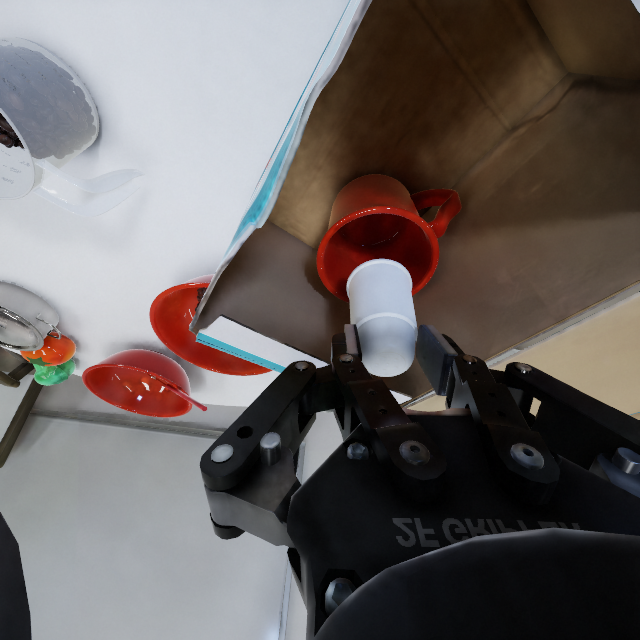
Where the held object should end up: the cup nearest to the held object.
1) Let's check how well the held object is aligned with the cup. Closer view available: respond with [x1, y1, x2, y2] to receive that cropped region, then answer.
[210, 150, 520, 460]
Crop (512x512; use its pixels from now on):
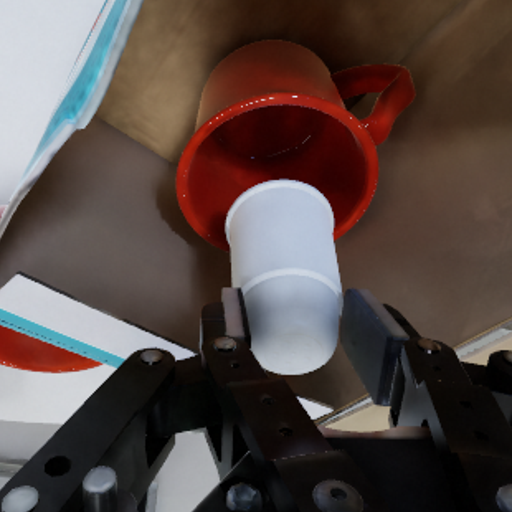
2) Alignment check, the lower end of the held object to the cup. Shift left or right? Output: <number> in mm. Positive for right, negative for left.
-0.3
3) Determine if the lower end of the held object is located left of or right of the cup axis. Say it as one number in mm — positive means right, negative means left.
0.3
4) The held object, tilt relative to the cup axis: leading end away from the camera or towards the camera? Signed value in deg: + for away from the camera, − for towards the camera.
5
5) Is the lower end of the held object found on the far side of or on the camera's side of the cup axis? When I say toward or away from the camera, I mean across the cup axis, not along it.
far side
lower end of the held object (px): (278, 224)
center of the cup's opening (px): (274, 190)
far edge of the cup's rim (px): (280, 254)
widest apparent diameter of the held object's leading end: 108 px
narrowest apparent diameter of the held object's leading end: 86 px
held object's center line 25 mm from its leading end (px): (282, 261)
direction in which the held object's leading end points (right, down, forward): [0.08, -0.67, 0.74]
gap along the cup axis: 20.1 mm
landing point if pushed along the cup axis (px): (275, 195)
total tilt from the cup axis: 5°
